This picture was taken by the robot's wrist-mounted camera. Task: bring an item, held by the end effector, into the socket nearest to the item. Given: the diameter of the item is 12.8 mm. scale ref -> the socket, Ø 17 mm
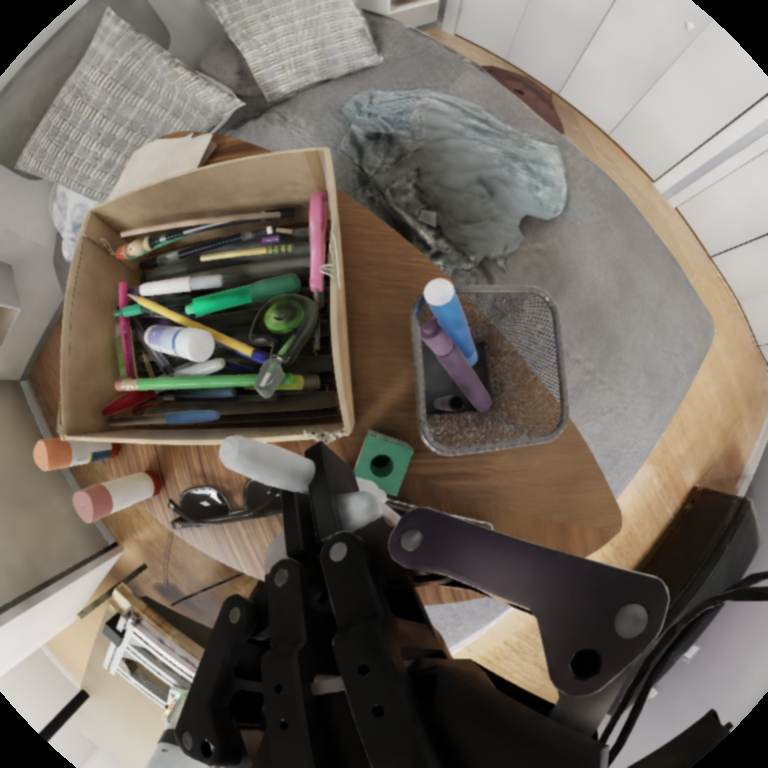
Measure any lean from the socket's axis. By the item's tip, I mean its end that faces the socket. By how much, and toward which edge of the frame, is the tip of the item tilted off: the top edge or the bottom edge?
20° toward the bottom edge

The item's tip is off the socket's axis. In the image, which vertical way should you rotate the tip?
Up

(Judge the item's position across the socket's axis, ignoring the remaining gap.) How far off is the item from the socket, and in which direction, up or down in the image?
4.8 mm down

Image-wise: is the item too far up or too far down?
Too far down

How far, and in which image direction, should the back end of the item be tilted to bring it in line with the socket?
23° to the right
